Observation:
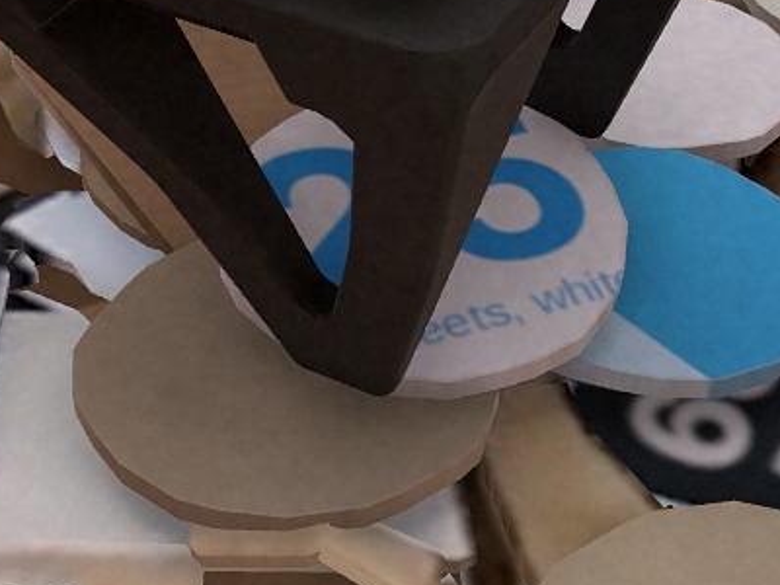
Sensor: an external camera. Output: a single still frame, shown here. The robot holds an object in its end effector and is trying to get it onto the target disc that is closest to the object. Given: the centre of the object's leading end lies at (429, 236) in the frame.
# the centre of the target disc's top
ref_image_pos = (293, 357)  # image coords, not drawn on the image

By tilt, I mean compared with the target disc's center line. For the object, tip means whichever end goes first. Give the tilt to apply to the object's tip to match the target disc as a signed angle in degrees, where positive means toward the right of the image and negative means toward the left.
+1.8°
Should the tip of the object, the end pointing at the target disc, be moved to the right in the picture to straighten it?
Yes
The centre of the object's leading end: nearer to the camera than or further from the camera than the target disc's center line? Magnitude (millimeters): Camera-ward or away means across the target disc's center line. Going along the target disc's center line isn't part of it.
21.0 mm further
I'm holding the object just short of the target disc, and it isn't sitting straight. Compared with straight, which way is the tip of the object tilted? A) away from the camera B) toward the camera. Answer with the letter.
A
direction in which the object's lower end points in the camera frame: [-0.15, 0.64, 0.75]
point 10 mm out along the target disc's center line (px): (291, 300)
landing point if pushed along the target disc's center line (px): (428, 258)
